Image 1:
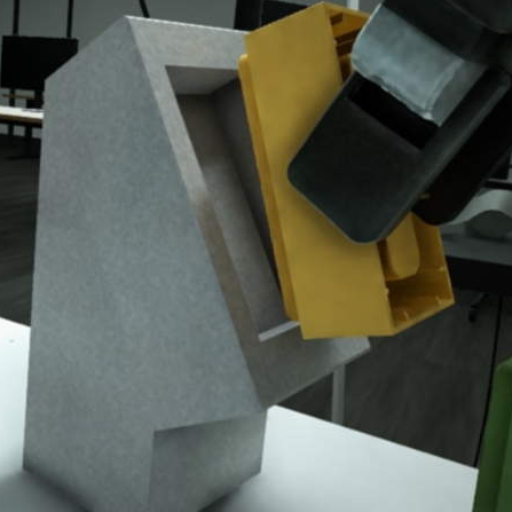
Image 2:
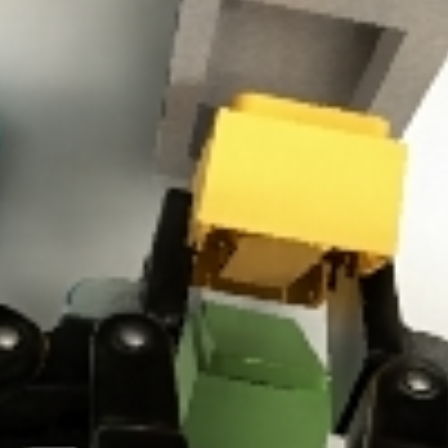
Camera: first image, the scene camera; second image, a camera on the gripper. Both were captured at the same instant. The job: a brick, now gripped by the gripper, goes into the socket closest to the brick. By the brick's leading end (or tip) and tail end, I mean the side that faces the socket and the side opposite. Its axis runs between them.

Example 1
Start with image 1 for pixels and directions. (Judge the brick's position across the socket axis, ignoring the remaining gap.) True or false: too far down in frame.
True
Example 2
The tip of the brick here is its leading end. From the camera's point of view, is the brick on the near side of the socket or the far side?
The far side.
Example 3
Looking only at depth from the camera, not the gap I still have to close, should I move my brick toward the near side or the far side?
Toward the near side.
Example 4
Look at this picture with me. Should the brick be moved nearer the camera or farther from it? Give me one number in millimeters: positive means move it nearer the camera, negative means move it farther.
+1.7 mm
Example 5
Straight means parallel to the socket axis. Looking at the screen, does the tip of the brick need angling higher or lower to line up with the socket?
Lower
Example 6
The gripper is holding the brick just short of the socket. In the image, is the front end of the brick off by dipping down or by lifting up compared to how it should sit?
up
